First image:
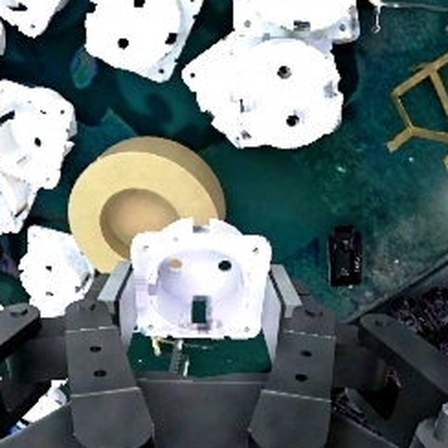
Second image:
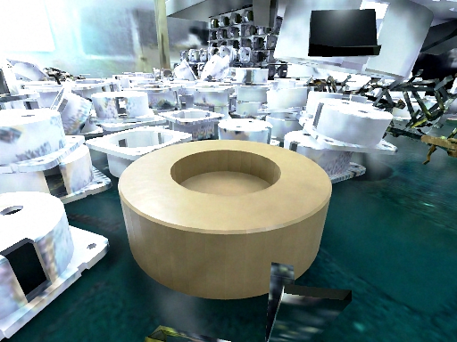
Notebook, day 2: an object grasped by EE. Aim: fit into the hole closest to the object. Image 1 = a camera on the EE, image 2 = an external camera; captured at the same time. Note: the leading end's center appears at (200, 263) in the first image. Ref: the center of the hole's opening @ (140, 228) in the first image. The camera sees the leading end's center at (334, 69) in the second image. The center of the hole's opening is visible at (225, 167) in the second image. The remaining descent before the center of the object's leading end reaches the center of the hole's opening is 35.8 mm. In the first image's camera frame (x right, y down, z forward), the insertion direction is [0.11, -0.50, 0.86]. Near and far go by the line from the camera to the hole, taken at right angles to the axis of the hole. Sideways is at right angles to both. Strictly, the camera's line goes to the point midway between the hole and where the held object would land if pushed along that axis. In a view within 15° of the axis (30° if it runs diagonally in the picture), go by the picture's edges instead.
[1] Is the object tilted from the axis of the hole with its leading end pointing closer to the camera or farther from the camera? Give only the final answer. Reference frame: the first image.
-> Farther
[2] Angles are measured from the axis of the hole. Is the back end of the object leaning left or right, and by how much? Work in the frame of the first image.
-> Right, 7.7°
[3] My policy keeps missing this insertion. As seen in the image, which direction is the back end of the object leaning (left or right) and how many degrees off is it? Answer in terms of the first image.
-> Right, 7.7 degrees
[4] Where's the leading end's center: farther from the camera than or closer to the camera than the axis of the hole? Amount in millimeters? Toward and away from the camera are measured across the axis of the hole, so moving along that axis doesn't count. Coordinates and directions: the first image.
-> Closer, 19.7 mm
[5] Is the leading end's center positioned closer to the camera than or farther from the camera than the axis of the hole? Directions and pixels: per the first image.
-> Closer
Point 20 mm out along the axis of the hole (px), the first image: (128, 249)
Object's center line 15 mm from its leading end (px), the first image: (199, 286)
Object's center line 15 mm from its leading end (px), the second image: (352, 16)
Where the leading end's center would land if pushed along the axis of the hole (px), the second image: (316, 167)
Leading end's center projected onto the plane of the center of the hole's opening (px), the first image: (212, 220)
